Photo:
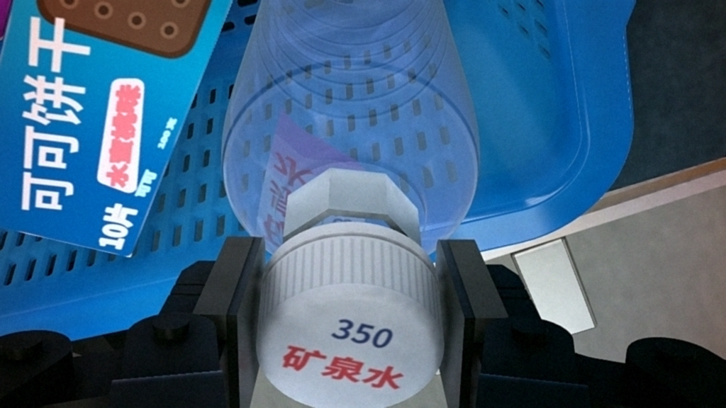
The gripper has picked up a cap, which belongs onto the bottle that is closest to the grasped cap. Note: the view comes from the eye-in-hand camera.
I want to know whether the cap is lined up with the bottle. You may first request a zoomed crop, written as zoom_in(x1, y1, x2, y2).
zoom_in(210, 158, 460, 408)
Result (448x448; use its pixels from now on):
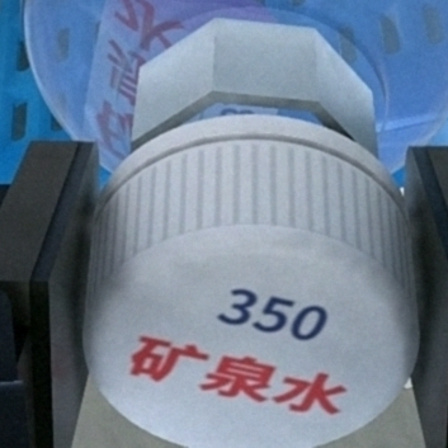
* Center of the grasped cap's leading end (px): (251, 232)
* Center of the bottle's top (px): (250, 194)
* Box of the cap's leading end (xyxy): [93, 113, 408, 336]
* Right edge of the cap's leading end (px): (408, 232)
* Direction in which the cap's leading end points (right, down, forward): [-0.01, -0.63, 0.77]
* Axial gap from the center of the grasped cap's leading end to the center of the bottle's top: 2 mm
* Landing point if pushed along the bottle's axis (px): (251, 218)
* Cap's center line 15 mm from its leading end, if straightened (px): (250, 336)
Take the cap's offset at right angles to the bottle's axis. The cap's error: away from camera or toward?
Away from the camera.
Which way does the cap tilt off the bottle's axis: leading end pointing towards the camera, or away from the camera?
Towards
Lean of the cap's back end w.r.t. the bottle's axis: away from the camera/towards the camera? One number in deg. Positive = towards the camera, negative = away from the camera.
-4
